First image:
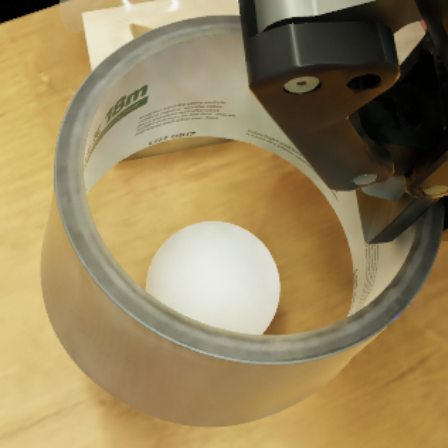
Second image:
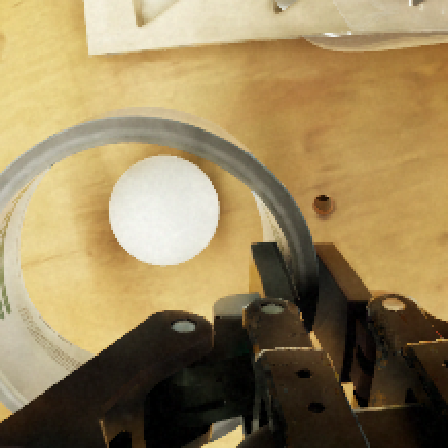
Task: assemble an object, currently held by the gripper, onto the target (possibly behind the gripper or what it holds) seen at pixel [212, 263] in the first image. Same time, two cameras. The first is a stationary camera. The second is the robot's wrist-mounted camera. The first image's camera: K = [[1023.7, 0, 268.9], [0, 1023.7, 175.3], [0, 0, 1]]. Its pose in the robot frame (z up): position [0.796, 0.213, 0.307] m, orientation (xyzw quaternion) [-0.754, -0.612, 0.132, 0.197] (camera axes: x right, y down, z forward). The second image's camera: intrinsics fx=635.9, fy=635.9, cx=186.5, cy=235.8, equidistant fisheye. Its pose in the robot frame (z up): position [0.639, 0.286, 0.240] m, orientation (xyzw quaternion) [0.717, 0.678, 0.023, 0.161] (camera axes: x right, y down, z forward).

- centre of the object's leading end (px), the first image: (211, 258)
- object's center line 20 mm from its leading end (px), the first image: (227, 224)
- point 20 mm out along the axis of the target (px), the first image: (212, 234)
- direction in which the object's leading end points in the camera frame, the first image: [-0.24, 0.49, 0.84]
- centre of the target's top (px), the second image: (151, 223)
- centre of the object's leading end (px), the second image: (138, 248)
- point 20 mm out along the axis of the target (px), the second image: (135, 239)
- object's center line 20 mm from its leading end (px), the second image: (135, 266)
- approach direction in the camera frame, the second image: [0.19, -0.26, 0.95]
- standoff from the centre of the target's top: 14.3 mm
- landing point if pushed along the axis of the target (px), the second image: (149, 236)
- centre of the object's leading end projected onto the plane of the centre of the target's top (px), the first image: (212, 278)
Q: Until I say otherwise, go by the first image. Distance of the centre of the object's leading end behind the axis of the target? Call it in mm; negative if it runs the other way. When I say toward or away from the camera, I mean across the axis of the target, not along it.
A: -4.6
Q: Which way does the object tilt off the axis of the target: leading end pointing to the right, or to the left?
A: left
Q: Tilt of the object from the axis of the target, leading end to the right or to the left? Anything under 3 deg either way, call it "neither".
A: left
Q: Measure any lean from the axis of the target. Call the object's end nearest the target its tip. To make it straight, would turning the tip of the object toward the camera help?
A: No
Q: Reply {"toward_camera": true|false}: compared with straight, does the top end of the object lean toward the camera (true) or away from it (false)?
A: {"toward_camera": false}
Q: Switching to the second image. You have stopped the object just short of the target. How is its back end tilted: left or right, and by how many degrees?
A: Right, 12°
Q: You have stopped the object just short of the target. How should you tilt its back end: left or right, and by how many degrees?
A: Left, 12°
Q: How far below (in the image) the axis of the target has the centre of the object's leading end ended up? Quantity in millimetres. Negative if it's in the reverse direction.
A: 4.6
